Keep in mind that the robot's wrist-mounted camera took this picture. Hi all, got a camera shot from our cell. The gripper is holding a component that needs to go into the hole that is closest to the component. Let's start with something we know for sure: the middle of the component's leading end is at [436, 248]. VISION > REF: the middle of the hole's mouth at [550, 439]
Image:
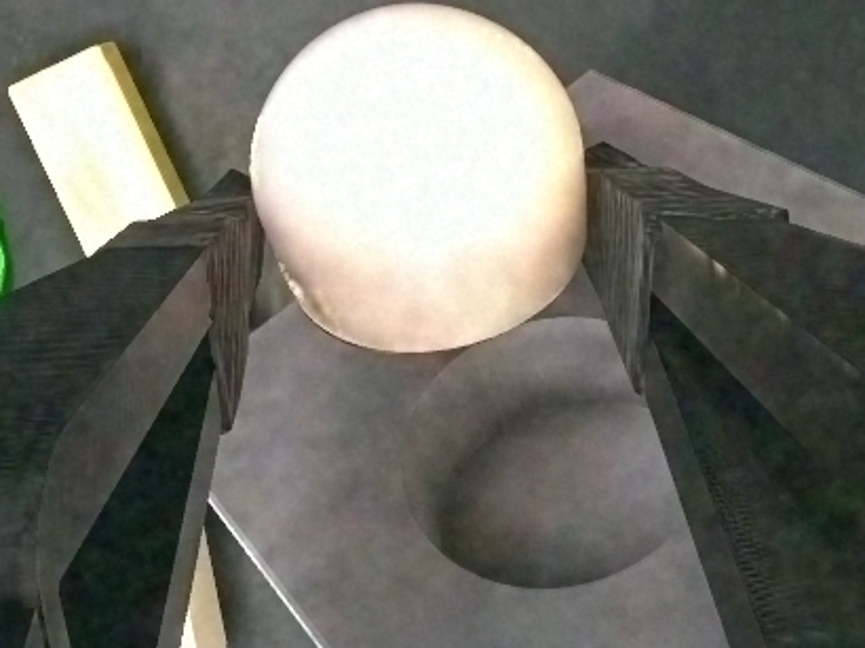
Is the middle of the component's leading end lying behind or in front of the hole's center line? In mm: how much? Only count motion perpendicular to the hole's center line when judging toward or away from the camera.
behind, 10.1 mm
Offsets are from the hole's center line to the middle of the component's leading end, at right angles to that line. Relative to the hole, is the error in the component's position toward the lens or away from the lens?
Away from the lens
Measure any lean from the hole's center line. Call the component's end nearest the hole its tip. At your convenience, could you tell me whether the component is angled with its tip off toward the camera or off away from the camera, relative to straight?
Toward
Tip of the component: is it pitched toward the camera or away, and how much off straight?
Toward, 2.4°
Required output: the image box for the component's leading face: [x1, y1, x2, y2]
[291, 156, 586, 359]
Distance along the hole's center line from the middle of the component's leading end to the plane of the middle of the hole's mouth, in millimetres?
29.4 mm
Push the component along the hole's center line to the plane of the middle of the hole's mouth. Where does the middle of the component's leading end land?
[496, 394]
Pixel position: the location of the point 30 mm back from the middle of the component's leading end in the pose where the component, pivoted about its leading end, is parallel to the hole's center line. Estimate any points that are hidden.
[357, 60]
